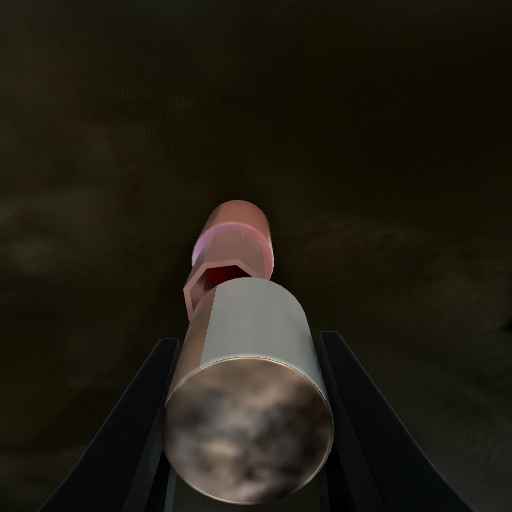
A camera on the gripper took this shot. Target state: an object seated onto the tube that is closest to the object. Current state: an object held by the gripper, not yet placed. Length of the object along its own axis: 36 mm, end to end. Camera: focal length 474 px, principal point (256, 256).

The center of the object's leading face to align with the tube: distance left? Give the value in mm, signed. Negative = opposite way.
6
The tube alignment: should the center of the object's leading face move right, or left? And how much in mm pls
Left, 6 mm
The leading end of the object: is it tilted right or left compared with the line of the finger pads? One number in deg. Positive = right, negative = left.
1
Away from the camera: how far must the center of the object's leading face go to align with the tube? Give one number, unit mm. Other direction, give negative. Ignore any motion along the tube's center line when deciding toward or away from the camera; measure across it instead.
-4
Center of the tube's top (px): (226, 299)
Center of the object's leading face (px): (248, 332)
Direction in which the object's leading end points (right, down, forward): [-0.01, -0.27, 0.96]
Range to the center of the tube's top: 11.3 cm
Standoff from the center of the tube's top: 9 mm
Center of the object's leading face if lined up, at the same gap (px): (224, 314)
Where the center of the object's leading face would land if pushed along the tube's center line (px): (249, 316)
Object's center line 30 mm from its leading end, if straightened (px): (246, 410)
